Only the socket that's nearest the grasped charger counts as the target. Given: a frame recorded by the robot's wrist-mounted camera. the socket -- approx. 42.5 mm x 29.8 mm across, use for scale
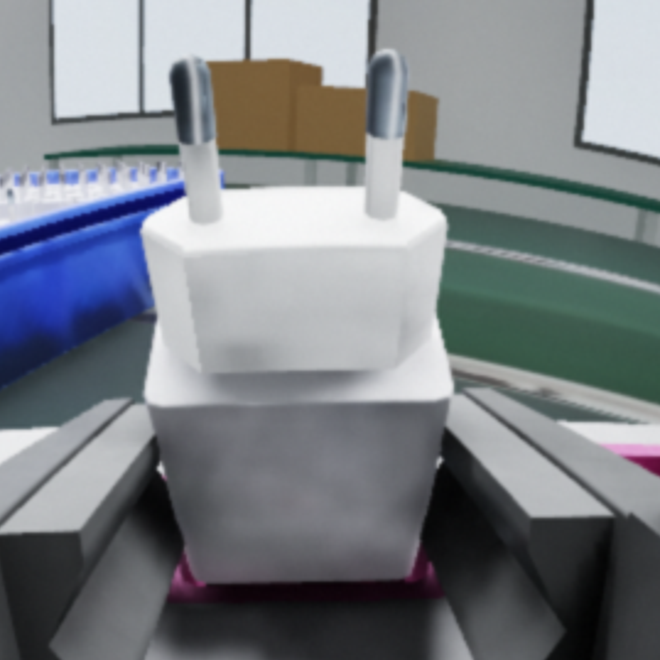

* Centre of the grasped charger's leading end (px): (301, 522)
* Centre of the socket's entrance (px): (302, 513)
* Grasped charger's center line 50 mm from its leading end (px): (295, 286)
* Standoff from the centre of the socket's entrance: 1.0 mm
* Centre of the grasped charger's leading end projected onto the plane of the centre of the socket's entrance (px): (301, 525)
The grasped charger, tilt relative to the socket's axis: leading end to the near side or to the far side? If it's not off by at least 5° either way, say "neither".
neither
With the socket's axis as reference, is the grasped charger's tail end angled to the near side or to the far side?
Near side
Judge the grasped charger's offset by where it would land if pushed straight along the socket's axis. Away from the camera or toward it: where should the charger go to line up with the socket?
Away from it
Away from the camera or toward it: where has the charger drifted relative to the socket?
Toward it
